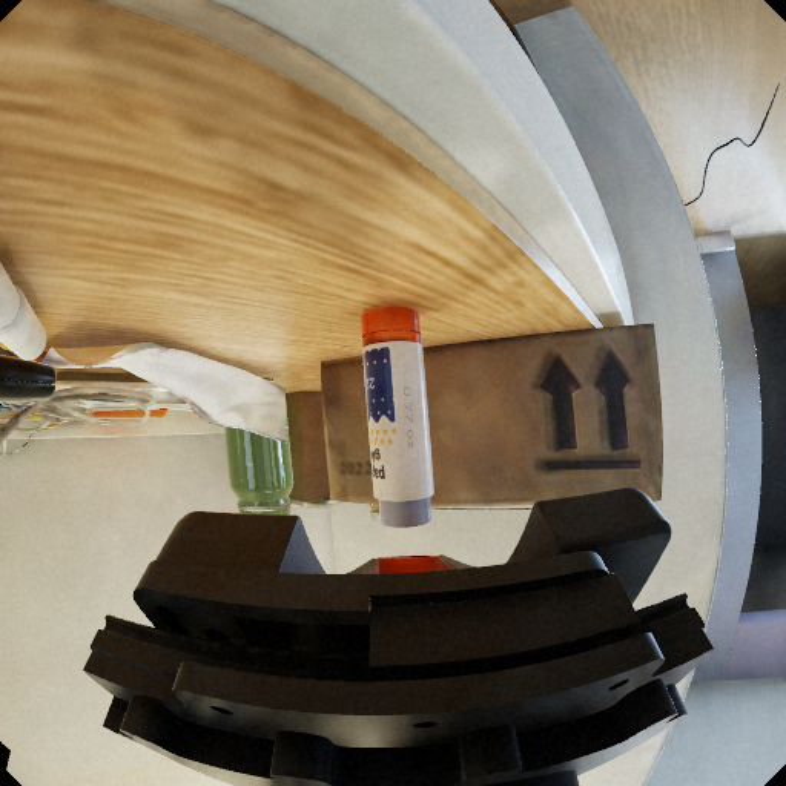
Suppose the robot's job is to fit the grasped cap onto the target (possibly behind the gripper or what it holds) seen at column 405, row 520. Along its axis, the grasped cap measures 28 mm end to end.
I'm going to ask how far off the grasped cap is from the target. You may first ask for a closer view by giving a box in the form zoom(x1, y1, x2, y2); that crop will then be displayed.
zoom(330, 460, 490, 620)
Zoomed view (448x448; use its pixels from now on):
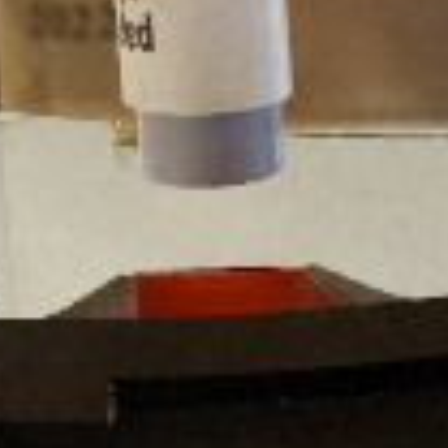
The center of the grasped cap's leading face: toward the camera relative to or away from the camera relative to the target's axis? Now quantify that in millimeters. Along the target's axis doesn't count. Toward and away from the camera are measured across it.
Hard to tell from this view: probably between 5.0 mm toward and 6.0 mm away. A closer look or another angle would help.
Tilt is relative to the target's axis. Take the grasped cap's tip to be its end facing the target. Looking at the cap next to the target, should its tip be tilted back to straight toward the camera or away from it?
Its tip should be tilted back toward the camera.
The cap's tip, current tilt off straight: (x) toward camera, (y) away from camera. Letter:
y
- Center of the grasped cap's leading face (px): [217, 270]
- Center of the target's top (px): [212, 167]
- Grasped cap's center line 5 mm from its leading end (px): [218, 301]
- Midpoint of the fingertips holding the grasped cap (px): [210, 292]
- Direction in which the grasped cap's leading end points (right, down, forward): [-0.02, -0.92, 0.39]
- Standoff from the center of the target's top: 17.1 mm
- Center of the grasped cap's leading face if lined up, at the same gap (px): [218, 270]
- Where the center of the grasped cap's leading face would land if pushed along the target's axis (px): [212, 167]
